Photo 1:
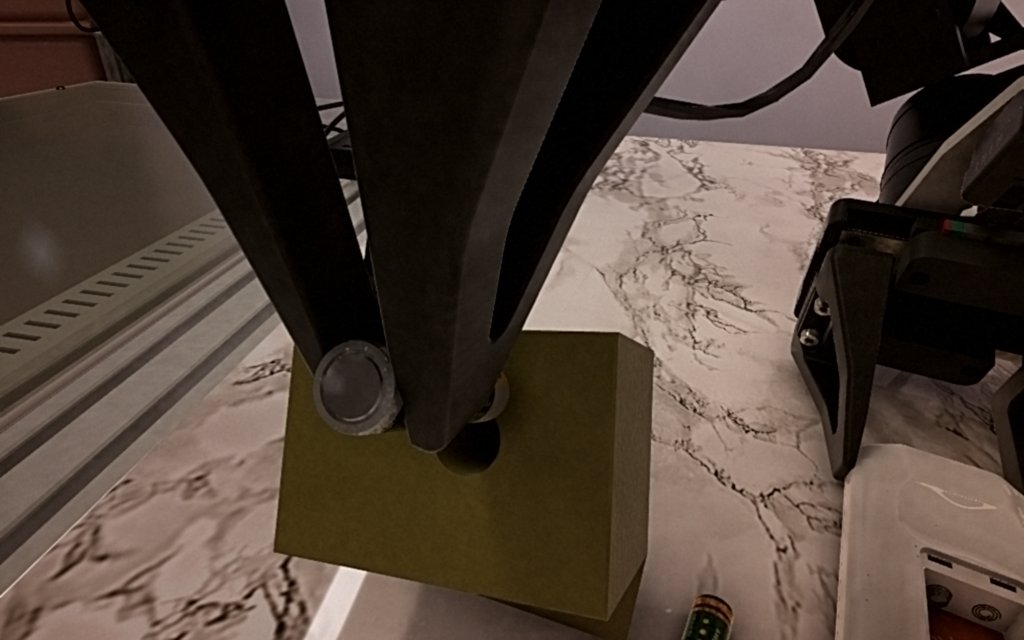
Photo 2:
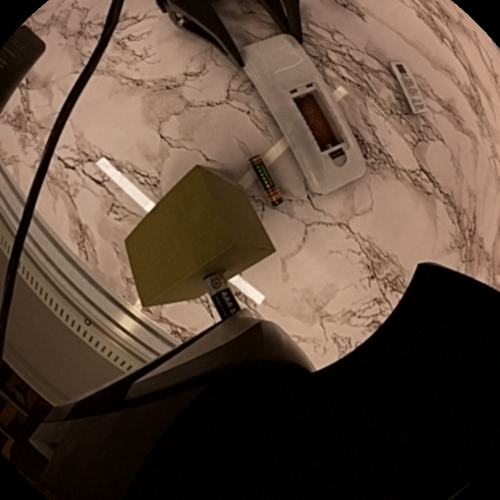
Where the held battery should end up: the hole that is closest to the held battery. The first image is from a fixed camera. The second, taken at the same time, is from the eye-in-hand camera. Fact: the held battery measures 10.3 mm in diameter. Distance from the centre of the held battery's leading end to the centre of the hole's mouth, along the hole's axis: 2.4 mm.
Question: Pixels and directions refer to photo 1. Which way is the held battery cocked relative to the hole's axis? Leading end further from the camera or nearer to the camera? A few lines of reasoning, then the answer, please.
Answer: Leading end at (483, 391)
30 mm back along its center line: (404, 388)
If it were straight, that would be at (387, 389)
The difference has a component of 17.0 px nearer to the camera
At about 6.84 px/mm, that's 17.0 / 6.84 = 2.5 mm
Its tail end leans asin(2.5 / 30) = 5° that way, so its leading end points further from the camera
Final answer: further
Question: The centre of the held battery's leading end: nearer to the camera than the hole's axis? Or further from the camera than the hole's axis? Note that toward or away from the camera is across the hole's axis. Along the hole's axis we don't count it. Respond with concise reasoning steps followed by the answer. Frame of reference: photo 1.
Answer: Photo 1: leading end at (483, 391), hole at (465, 438)
Photo 2: leading end at (211, 276), hole at (215, 274)
Let g be the gap along the axis, d the offset away from photo 1's camera, and s the offset downward in photo 1
s ≈ -7.9 mm
In photo 1 it looks -4.1 mm out along the axis: 0.44 g + 0.9 d + 0.08 s = -4.1
In photo 2 it looks 0.1 mm out along the axis: 0.97 g + 0.16 d + 0.18 s = 0.1
Solving: g = 2.4 mm, d = -5.0 mm
Final answer: nearer
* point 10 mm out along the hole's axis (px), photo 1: (439, 442)
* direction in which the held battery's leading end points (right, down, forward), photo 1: [0.28, 0.13, 0.95]
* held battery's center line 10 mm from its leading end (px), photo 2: (221, 295)
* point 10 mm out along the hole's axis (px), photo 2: (222, 292)
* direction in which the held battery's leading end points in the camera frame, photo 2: [-0.48, -0.82, 0.32]
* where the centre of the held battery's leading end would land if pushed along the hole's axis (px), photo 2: (209, 271)
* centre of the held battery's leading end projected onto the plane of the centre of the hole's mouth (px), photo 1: (488, 391)
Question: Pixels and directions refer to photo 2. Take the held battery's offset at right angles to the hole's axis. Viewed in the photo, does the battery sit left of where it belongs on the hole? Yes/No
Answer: Yes
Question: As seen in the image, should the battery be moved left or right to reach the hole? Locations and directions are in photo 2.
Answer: Right
